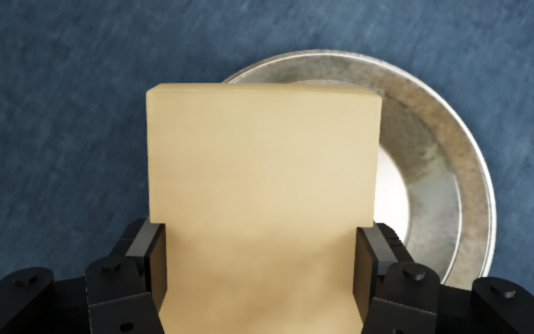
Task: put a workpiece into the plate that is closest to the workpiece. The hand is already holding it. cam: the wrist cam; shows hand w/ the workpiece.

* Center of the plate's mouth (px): [323, 217]
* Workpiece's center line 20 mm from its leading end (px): [260, 251]
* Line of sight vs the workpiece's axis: 23°
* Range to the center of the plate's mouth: 18.4 cm
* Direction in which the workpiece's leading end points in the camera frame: [0.03, -0.20, 0.98]
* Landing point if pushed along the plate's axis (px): [261, 215]
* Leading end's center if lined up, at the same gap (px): [330, 228]
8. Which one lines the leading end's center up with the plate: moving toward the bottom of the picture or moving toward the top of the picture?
Down
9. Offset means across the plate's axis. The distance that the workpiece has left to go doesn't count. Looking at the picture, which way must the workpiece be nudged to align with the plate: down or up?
Down
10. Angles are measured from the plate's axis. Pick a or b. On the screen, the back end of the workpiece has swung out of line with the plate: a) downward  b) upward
a
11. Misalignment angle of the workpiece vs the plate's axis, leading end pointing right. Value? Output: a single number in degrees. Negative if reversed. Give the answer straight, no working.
-1
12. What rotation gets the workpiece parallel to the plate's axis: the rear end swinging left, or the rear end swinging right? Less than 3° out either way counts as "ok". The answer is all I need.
ok
